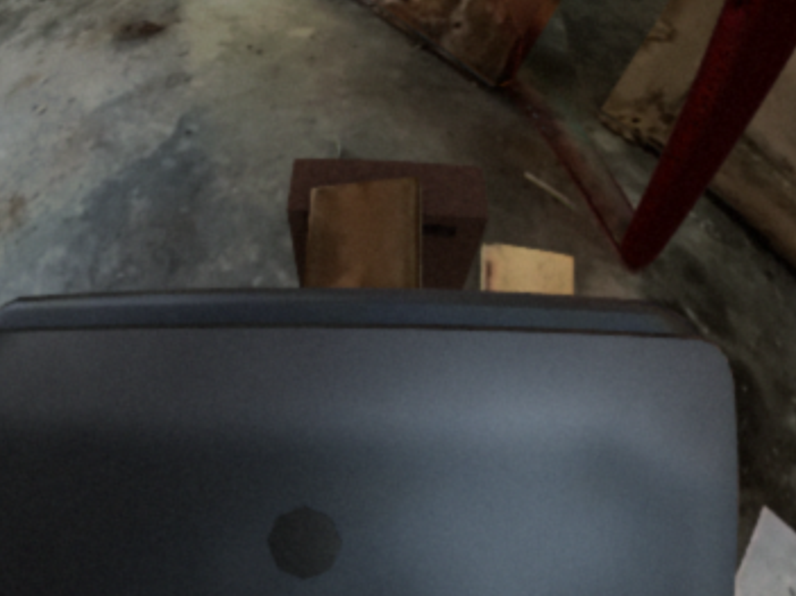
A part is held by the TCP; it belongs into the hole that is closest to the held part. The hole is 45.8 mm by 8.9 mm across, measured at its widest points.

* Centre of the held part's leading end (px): [365, 186]
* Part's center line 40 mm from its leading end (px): [362, 268]
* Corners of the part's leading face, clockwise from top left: [311, 187], [418, 174], [420, 186], [317, 198]
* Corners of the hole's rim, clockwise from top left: [358, 221], [457, 226], [454, 237], [357, 232]
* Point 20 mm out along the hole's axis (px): [407, 264]
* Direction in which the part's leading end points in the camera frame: [0.01, -0.95, 0.31]
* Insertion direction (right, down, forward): [0.01, -0.94, 0.35]
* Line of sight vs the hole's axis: 53°
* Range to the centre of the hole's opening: 24.7 cm
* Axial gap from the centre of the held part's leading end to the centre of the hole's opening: 0.002 m
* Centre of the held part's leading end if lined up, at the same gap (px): [407, 232]
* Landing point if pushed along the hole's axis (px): [365, 183]
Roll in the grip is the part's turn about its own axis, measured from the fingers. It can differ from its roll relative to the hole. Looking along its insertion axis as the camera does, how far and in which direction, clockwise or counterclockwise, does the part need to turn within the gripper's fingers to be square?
It needs to turn 13° clockwise in the fingers.
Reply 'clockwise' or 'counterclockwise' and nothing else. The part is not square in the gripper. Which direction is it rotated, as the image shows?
counterclockwise
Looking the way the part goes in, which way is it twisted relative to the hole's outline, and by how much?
Counterclockwise, 14°
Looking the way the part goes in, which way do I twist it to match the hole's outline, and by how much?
Clockwise, 14°
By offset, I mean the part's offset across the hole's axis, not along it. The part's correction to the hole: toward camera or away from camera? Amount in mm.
Away from camera, 32 mm.
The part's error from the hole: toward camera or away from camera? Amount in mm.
Toward camera, 32 mm.
